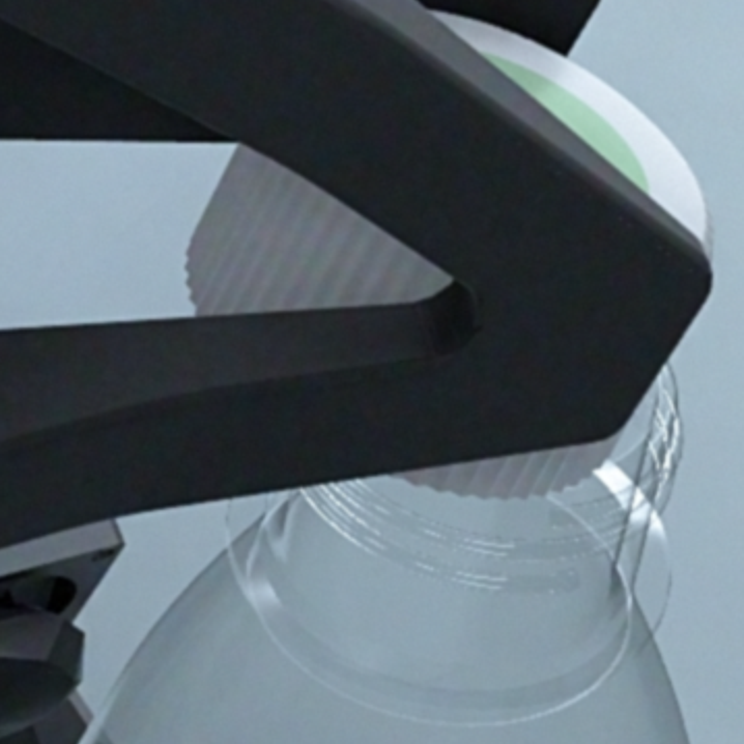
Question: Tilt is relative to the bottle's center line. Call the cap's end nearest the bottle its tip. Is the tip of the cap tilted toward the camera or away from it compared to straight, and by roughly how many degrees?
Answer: Toward the camera, 4.7°
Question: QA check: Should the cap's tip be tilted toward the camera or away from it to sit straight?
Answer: The tip should be tilted 4.7° away from the camera.
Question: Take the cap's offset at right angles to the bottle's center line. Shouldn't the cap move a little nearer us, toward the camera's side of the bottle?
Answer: No
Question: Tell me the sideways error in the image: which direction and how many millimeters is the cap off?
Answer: Left, 6 mm
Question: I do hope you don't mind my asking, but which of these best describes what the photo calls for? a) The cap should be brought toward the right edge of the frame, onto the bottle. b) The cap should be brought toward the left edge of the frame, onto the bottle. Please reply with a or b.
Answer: a
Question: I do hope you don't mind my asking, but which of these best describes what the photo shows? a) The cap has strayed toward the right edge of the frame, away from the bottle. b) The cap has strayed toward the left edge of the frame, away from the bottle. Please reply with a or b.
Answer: b
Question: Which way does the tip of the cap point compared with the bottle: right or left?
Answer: Left
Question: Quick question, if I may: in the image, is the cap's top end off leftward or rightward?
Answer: It is off 13.8° rightward.
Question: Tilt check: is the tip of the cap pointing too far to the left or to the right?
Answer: left
